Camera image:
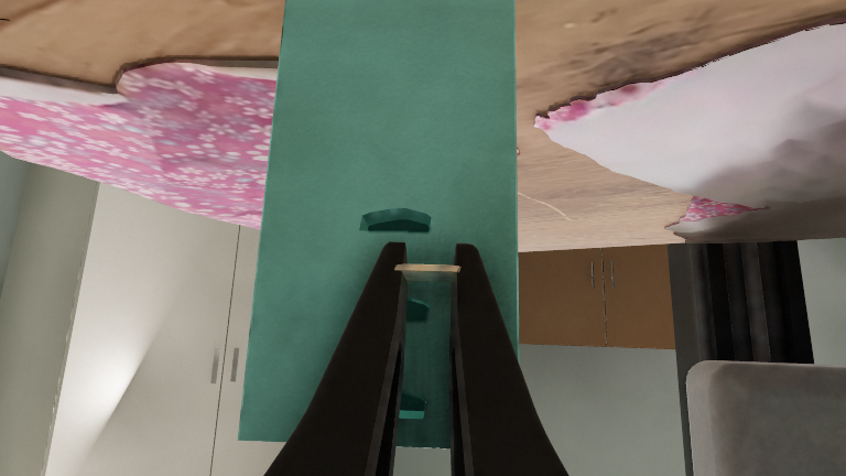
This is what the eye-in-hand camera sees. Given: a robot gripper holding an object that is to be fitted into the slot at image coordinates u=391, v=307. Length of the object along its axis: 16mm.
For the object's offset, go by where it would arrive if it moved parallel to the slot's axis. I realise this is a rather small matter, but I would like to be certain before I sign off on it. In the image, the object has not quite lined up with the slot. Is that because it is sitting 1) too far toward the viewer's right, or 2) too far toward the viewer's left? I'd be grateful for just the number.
1

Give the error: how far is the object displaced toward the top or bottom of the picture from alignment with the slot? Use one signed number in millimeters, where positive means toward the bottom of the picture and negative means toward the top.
-5 mm

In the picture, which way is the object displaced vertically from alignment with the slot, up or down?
Up
